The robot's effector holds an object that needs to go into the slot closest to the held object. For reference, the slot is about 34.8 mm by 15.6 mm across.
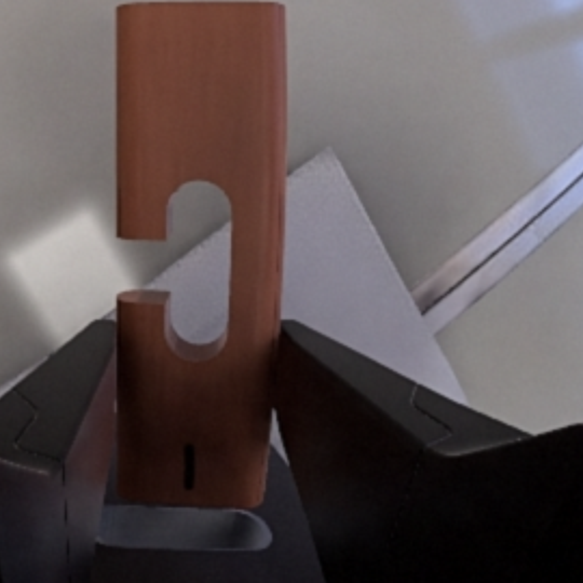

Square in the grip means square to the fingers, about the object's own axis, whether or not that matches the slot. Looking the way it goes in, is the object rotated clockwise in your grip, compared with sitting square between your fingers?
Yes
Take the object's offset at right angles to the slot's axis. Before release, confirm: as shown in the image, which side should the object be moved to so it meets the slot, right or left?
Left
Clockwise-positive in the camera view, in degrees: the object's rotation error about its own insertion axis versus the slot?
14.1°
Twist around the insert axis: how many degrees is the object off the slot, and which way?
14.1°, clockwise
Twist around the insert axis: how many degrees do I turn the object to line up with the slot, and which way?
14.1°, counterclockwise
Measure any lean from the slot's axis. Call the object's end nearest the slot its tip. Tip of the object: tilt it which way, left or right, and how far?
5.2° to the left
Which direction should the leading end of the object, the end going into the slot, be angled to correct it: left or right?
left
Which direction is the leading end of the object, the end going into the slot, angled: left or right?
right
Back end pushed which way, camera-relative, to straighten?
Away from the camera.
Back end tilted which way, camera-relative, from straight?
Toward the camera.
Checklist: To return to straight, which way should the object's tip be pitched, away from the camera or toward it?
The tip should be pitched 6.0° toward the camera.
